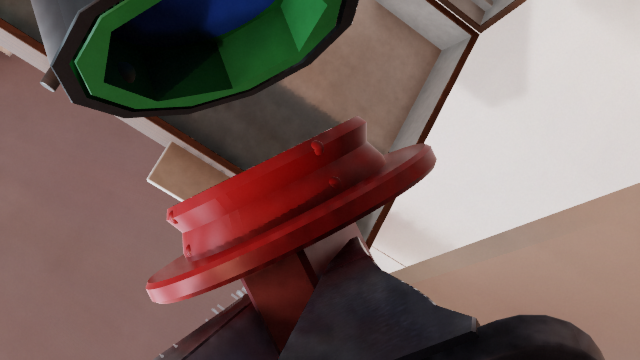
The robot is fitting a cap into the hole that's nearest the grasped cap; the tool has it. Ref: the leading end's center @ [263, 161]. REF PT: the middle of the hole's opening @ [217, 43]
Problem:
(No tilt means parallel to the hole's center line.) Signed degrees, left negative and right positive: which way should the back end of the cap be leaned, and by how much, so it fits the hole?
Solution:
-6.2°

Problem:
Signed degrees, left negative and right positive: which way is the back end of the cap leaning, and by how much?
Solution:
+6.2°

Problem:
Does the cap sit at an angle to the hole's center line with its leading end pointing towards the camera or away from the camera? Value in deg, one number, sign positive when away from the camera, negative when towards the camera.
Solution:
-17.3

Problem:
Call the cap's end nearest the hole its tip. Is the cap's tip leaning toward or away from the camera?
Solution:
It's leaning toward the camera.

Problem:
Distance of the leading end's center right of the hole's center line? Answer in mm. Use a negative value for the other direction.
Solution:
0.5
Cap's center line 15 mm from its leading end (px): [298, 233]
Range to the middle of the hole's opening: 13.7 cm
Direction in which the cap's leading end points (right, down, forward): [-0.44, -0.90, -0.06]
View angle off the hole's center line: 62.5°

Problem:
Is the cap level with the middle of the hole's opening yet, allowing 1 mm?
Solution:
No
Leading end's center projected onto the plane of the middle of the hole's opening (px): [219, 44]
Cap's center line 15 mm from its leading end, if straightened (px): [290, 236]
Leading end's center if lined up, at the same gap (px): [260, 161]
